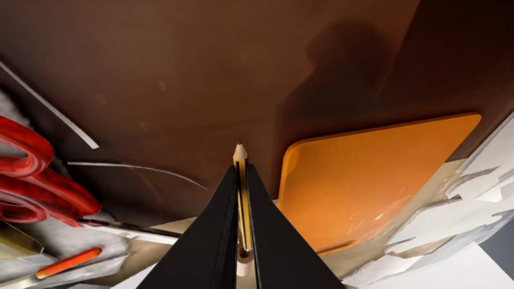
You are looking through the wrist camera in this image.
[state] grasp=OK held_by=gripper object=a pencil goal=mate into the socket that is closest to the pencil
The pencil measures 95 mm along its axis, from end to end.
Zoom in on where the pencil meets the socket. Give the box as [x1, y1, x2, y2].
[210, 189, 310, 289]
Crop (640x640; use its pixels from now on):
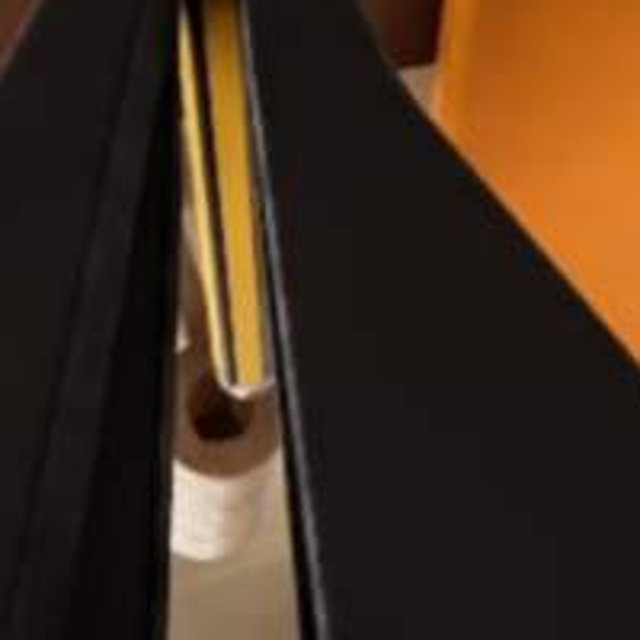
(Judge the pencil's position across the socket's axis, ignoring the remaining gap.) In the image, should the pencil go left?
Yes
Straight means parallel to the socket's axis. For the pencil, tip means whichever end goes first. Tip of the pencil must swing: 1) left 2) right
1
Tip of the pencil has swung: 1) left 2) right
2
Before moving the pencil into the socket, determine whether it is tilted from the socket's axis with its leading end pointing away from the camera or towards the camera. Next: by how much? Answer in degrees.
1° towards
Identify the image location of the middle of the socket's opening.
(221, 404)
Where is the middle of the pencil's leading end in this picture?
(247, 373)
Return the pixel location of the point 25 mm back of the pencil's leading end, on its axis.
(236, 247)
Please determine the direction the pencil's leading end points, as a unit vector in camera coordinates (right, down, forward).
[0.02, 0.78, 0.62]
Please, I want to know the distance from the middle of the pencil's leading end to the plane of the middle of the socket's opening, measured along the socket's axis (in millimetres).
8.6
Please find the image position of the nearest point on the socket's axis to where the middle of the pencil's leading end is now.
(227, 370)
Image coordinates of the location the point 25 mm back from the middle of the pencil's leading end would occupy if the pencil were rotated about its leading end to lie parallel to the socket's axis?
(269, 259)
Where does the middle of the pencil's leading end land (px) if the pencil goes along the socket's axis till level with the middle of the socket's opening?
(240, 407)
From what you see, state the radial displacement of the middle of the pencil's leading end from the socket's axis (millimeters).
2.2
